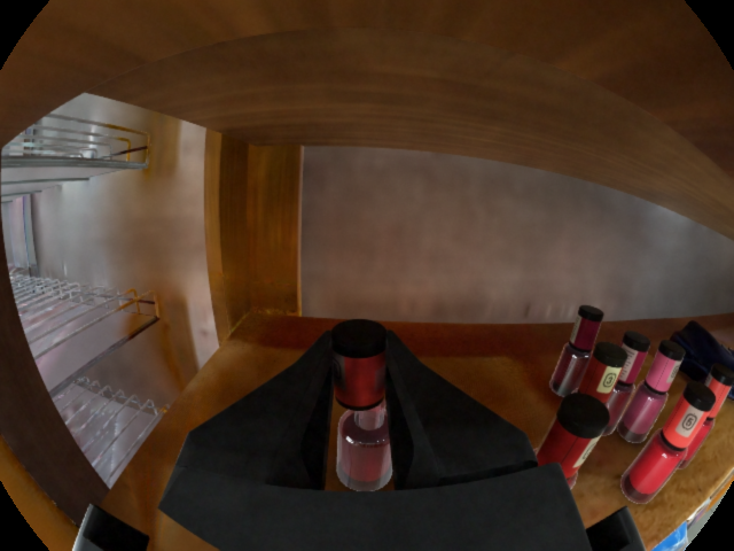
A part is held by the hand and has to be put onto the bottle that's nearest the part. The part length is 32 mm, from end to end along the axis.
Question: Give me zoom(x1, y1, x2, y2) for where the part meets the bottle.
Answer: zoom(320, 310, 440, 430)
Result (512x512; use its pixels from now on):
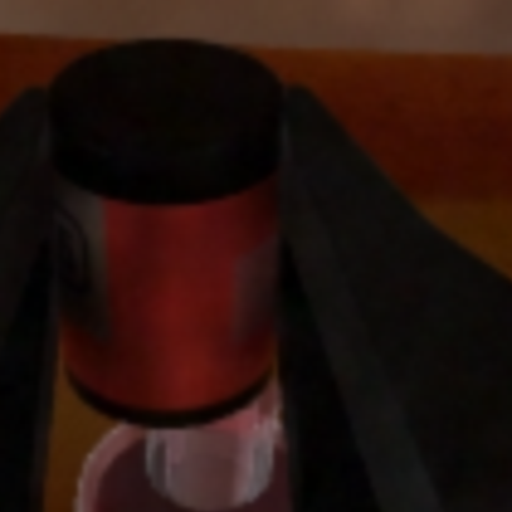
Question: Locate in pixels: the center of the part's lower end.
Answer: (168, 357)
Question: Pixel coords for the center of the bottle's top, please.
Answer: (215, 390)
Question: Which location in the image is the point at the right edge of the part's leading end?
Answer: (275, 360)
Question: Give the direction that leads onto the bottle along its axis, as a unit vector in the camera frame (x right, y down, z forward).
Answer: [-0.06, 0.96, 0.28]
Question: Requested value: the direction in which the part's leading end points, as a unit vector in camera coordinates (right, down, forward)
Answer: [0.00, 0.95, 0.30]
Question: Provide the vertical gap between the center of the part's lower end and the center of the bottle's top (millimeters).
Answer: 2 mm
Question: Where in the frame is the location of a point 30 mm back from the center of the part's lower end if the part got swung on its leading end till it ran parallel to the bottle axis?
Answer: (184, 101)
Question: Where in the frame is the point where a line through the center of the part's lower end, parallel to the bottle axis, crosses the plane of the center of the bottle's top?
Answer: (167, 372)
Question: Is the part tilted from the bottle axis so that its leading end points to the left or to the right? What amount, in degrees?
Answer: Right, 3.0°
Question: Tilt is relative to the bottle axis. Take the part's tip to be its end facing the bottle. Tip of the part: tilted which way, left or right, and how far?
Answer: 3.0° to the right
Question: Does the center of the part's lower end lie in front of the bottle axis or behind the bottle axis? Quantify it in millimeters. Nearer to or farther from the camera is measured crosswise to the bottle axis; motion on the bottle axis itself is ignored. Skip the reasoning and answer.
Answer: Behind, 2 mm
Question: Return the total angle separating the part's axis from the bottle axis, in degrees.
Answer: 3.4°
